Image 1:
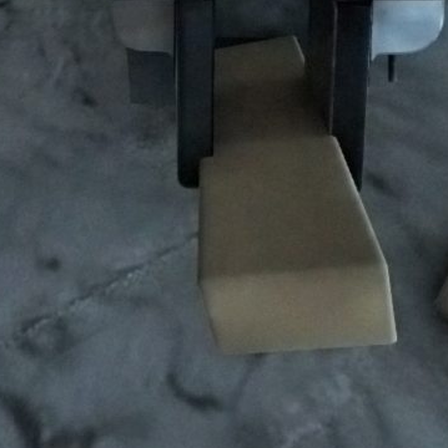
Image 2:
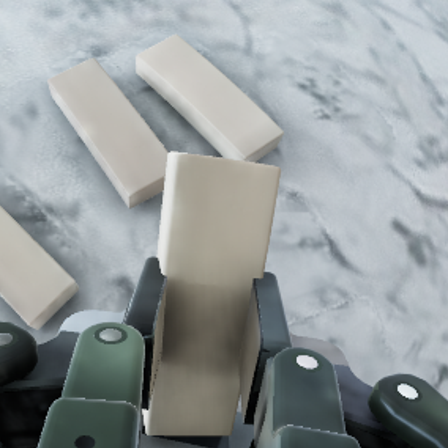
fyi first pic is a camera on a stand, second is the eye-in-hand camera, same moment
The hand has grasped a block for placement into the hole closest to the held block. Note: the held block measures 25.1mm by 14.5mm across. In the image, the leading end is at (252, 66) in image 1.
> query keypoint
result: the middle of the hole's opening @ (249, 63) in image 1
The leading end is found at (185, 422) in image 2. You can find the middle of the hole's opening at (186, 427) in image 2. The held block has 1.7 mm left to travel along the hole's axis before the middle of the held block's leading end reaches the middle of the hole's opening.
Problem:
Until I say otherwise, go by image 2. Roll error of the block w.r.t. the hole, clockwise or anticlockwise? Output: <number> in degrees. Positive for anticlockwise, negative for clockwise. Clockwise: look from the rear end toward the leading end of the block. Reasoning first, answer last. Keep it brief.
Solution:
Across its leading end, its midline runs from (143, 422) to (226, 423)
Matched to the hole, that would run from (143, 417) to (227, 427)
So it's rolled about 11° anticlockwise
Final answer: 11
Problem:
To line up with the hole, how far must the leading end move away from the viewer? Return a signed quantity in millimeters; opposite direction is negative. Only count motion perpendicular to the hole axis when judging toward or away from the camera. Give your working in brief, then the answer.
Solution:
Image 2: leading end at (185, 422), hole at (186, 427)
Image 1: leading end at (252, 66), hole at (249, 63)
Let g be the gap along the axis, d the offset away from image 2's camera, and s the offset to the right in image 2
s ≈ -0.7 mm
In image 2 it looks 1.3 mm out along the axis: 0.82 g + 0.57 d = 1.3
In image 1 it looks 0.6 mm out along the axis: 0.43 g + 0.9 d - 0.06 s = 0.6
Solving: g = 1.7 mm, d = -0.2 mm
Final answer: 0.2
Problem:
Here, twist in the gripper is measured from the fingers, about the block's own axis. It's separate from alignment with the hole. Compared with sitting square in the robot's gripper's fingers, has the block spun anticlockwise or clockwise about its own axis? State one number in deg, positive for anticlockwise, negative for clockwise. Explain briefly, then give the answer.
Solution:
Across its leading end, its midline runs from (143, 422) to (226, 423)
Square in the fingers, that would run from (143, 417) to (227, 427)
So it's rolled about 12° anticlockwise
Final answer: 12
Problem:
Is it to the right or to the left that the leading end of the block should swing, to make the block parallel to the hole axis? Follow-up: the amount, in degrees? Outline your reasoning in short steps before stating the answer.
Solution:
Leading end at (185, 422)
50 mm back along its center line: (209, 257)
If it were straight, that would be at (231, 262)
The difference has a component of 22.3 px to the left
At about 3.99 px/mm, that's 22.3 / 3.99 = 5.6 mm
Its rear end leans asin(5.6 / 50) = 6° that way, so its leading end points to the right
Final answer: left, 6°
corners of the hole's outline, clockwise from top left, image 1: (201, 36), (300, 39), (298, 90), (203, 86)
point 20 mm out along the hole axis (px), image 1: (246, 99)
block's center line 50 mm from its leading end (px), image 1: (274, 190)
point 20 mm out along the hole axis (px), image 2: (203, 370)
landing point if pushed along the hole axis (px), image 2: (184, 427)
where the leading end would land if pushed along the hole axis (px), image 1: (252, 63)
